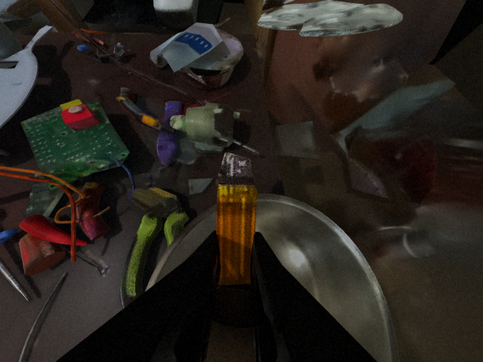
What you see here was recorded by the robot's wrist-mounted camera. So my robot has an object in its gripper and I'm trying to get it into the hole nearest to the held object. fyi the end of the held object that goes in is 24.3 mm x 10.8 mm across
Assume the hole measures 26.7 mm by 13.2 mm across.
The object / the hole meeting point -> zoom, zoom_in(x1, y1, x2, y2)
zoom_in(90, 110, 330, 350)
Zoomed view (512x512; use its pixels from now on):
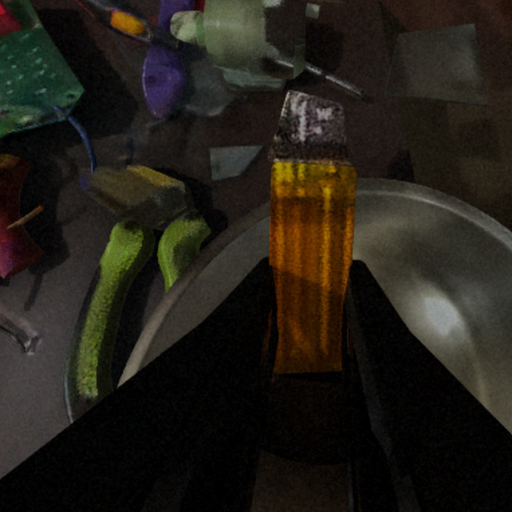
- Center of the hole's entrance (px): (317, 365)
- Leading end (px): (304, 360)
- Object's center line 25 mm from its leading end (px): (310, 285)
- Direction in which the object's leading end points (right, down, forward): [-0.08, 0.99, 0.11]
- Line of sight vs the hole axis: 52°
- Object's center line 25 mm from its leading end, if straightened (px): (310, 283)

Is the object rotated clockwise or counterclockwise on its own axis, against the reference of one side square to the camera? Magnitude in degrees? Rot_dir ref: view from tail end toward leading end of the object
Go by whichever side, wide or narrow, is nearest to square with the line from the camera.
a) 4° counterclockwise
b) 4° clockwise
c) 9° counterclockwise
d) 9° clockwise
a

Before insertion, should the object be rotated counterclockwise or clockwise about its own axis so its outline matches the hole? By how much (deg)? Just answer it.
Clockwise, 7°

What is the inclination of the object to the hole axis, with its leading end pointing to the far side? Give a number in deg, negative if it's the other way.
3

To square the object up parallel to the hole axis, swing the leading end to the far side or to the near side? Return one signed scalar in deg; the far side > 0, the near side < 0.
-3

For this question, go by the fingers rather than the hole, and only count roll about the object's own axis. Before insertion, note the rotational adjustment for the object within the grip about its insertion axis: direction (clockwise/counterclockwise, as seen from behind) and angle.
Clockwise, 4°

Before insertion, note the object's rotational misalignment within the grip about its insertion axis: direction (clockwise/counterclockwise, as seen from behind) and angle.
Counterclockwise, 4°

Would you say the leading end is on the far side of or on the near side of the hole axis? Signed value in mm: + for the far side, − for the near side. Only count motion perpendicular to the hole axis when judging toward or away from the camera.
-4.5
